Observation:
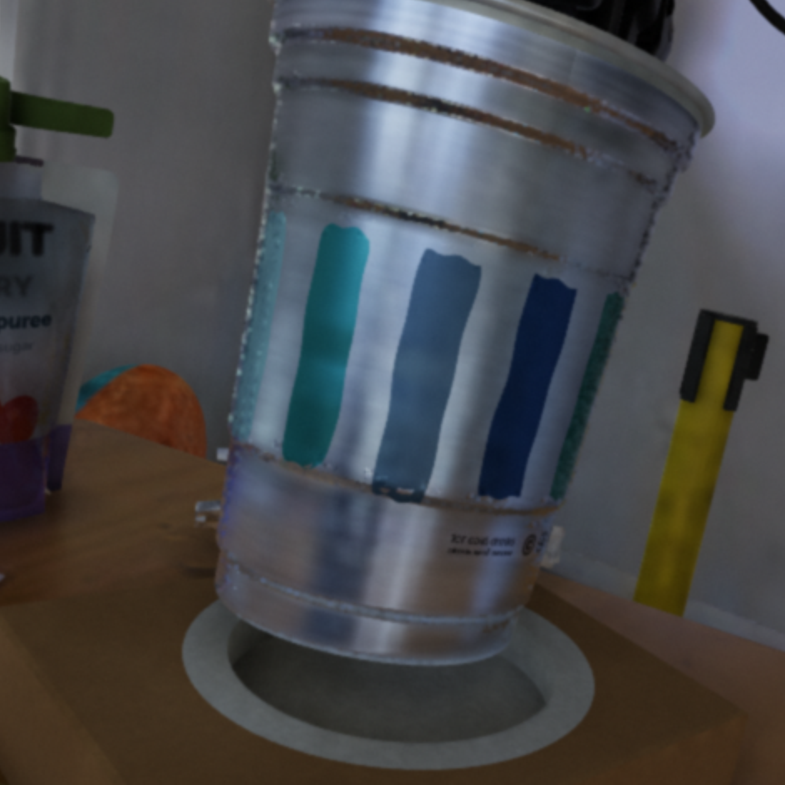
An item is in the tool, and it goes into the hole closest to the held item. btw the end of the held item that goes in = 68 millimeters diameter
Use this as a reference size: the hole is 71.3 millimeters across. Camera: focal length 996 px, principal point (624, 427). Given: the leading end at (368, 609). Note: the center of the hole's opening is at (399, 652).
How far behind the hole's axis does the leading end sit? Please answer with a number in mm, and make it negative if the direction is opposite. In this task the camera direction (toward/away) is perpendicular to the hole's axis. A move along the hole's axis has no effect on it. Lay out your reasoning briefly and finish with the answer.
Leading end at (368, 609), hole at (399, 652)
Gap along the axis ≈ 6.6 mm
Pushed straight in, it lands at (363, 636)
Its miss has a component of 11.3 px away from the viewer
Scale that way ≈ 2.1 px/mm
Offset = 11.3 / 2.1 = 5.4 mm
Final answer: 5.4
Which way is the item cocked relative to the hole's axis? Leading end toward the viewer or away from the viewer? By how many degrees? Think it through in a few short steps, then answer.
If it were straight, the item would be seen about 65° from end-on
It's seen about 73° from end-on
Its top leans 73 - 65 = 8° away from the viewer, so its leading end points toward the viewer
Final answer: toward, 8°
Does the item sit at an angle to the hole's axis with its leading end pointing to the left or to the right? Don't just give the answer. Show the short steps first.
Leading end at (368, 609)
50 mm back along its center line: (419, 393)
If it were straight, that would be at (403, 395)
The difference has a component of 15.0 px to the right
At about 4.72 px/mm, that's 15.0 / 4.72 = 3.2 mm
Its top leans asin(3.2 / 50) = 4° that way, so its leading end points to the left
Final answer: left
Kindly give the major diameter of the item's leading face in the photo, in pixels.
302 px
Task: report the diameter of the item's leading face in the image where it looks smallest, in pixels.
91 px
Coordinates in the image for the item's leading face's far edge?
(375, 571)
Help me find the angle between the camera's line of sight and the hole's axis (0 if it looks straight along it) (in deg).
63°
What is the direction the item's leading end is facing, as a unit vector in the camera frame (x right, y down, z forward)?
[-0.25, 0.97, 0.07]
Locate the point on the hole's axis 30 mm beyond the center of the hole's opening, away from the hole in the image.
(421, 526)
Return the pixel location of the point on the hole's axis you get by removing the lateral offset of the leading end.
(403, 624)
